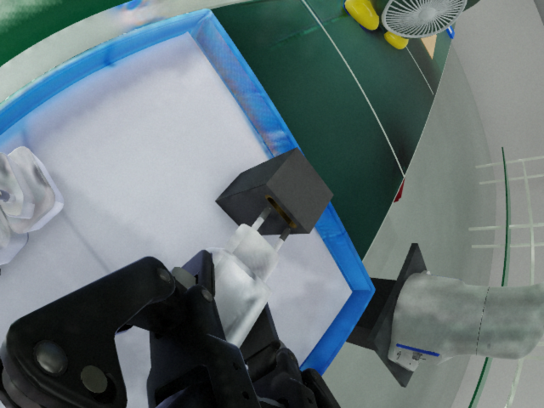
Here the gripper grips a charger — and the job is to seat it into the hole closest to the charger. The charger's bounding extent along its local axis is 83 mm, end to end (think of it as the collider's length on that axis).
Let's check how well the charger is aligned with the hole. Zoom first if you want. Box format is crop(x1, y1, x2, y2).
crop(140, 150, 330, 340)
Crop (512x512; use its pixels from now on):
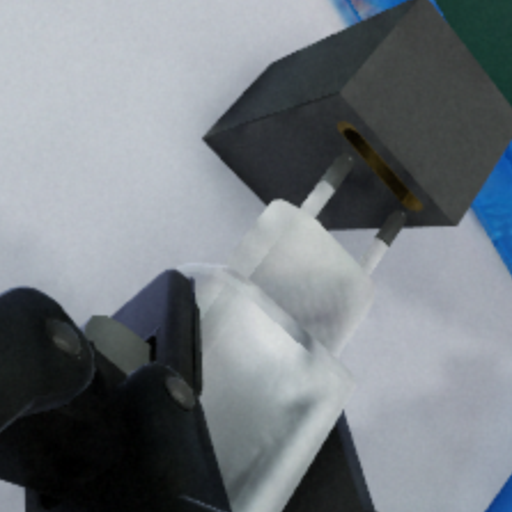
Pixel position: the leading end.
[376, 184]
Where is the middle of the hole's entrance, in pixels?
[381, 168]
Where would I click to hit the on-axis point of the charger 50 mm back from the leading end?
[244, 368]
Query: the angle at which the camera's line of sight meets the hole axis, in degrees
62 deg
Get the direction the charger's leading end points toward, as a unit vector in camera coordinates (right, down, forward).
[0.53, -0.70, 0.48]
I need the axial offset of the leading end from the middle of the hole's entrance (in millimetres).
0.5 mm
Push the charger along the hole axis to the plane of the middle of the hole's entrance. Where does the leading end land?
[377, 182]
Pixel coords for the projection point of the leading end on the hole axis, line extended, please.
[379, 169]
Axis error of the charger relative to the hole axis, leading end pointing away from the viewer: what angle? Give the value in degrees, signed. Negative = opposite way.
+1
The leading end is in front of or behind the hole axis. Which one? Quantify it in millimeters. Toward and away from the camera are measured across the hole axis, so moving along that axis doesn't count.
behind, 6.6 mm
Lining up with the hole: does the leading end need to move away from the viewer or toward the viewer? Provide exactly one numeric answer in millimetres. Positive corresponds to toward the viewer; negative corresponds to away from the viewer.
+6.6
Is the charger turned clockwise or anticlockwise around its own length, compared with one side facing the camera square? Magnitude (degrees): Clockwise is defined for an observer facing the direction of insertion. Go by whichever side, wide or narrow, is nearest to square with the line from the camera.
clockwise, 25 deg
